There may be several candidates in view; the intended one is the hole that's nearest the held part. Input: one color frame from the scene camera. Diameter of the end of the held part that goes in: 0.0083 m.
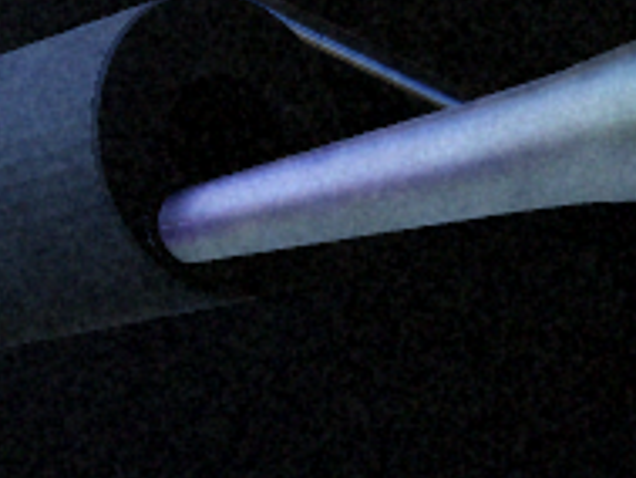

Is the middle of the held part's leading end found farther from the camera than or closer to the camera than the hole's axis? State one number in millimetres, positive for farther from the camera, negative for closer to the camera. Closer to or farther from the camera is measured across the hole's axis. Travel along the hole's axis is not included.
-6
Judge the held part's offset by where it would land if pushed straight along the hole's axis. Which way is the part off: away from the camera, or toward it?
toward
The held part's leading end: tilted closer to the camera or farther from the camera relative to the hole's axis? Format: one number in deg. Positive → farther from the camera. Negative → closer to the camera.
-2
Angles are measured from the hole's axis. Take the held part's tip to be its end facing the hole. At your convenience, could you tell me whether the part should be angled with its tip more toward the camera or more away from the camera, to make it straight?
Away
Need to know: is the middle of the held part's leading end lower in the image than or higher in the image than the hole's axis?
lower
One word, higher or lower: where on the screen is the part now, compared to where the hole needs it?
lower
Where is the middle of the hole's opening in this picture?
(225, 143)
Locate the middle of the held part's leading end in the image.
(179, 226)
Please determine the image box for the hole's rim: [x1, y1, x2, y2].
[167, 72, 281, 214]
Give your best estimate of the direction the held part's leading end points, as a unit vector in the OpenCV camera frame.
[-0.58, 0.13, 0.81]
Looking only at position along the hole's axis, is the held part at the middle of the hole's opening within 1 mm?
yes
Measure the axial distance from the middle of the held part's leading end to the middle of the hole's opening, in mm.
0 mm
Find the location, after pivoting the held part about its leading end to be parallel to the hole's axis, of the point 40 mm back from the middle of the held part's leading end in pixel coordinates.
(600, 125)
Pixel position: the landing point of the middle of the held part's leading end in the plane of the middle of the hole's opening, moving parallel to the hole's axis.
(175, 227)
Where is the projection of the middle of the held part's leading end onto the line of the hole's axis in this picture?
(228, 142)
